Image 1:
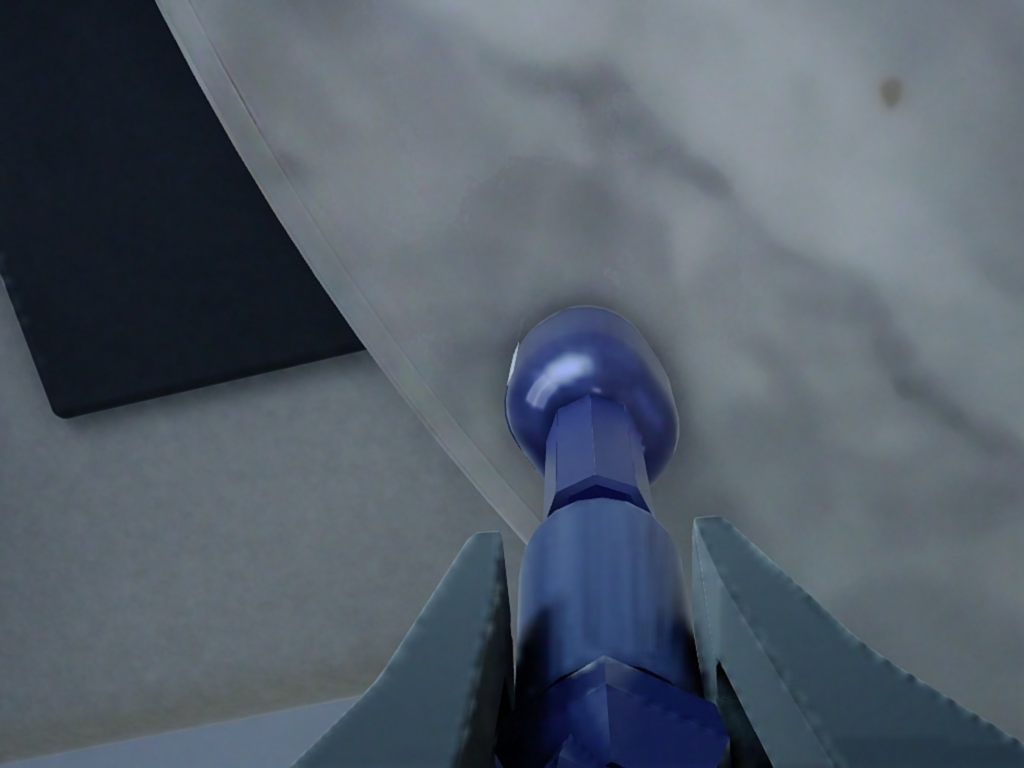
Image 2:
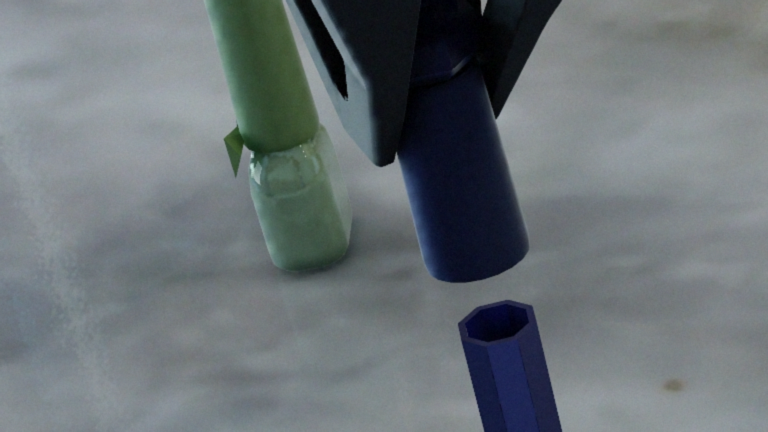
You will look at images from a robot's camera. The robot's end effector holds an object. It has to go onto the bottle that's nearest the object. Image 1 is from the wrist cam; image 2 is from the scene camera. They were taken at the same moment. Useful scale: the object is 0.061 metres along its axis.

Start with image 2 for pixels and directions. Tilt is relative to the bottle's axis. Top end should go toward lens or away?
toward
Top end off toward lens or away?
away
